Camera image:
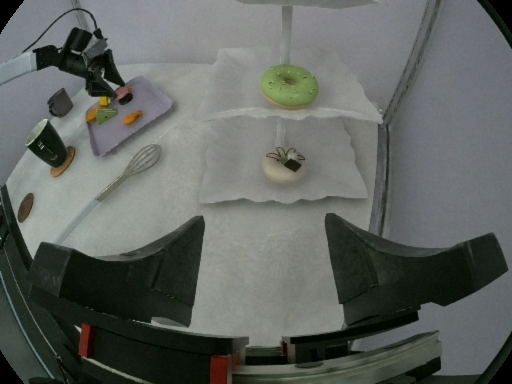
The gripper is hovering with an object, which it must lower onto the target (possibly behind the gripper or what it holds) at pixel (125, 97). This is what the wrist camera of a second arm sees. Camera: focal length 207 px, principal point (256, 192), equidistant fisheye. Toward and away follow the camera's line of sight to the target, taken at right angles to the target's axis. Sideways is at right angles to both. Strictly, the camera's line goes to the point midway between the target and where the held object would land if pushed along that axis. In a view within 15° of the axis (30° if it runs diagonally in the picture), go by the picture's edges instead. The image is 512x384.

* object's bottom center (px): (121, 94)
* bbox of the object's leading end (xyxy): [115, 89, 128, 99]
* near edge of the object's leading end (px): (123, 97)
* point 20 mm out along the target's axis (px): (122, 92)
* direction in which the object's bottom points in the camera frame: [0.05, 0.39, 0.92]

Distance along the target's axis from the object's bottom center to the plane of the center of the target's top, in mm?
Hard to tell at this size: roughly 6 to 73 mm. A closer look would help.
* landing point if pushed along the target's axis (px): (123, 98)
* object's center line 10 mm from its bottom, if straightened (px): (120, 91)

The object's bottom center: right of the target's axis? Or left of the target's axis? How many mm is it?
Unclear from this view: somewhere between 16.0 mm left and 3.0 mm left. A closer look or another angle would help.

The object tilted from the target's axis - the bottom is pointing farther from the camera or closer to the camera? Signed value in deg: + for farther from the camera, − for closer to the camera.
5
